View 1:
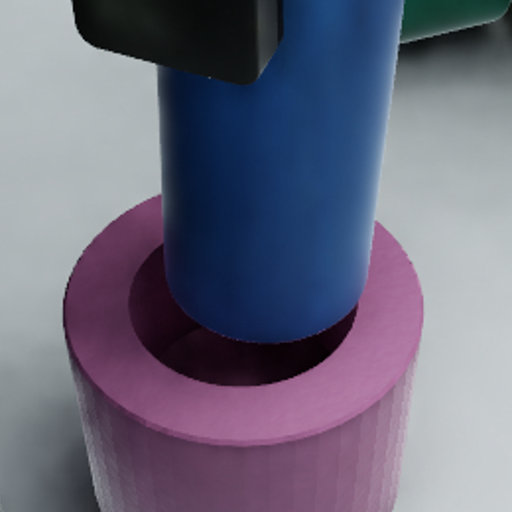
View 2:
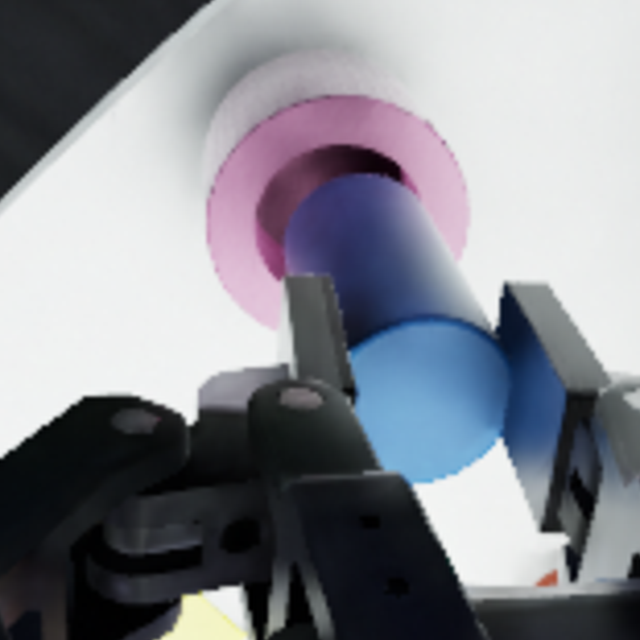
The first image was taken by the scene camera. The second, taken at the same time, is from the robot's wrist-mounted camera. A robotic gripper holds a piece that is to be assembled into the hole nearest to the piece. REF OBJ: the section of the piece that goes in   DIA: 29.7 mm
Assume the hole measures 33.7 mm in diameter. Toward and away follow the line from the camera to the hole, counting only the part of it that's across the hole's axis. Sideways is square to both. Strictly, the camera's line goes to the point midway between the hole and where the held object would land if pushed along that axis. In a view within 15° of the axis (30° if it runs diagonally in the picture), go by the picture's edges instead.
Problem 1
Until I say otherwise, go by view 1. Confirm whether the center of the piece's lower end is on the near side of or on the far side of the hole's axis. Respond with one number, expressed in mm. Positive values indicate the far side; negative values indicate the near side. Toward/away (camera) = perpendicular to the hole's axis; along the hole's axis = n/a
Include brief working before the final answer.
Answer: View 1: leading end at (266, 270), hole at (243, 296)
View 2: leading end at (358, 242), hole at (339, 225)
Let g be the gap along the axis, d the offset away from view 1's camera, and s the offset to the right in view 1
s ≈ 3.4 mm
In view 1 it looks 3.7 mm out along the axis: 0.68 g + 0.73 d - 0.01 s = 3.7
In view 2 it looks 2.3 mm across the axis (right is positive): 1.0 d + 0.03 s = 2.3
Solving: g = 3.1 mm, d = 2.2 mm
Answer: 2.2
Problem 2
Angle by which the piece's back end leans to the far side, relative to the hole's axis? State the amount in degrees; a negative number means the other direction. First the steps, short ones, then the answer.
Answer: If it were straight, the piece would be seen about 44° from end-on
It's seen about 44° from end-on
Its back end leans 44 - 44 = 0°
Answer: 0
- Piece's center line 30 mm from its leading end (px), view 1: (272, 103)
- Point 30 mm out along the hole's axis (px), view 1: (240, 135)
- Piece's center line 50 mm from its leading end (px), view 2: (405, 369)
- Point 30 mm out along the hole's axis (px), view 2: (360, 288)
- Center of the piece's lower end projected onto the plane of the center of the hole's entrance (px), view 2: (355, 236)
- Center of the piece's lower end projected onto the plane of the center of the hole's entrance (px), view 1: (266, 285)
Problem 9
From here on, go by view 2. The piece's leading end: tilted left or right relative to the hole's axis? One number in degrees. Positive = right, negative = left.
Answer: 0
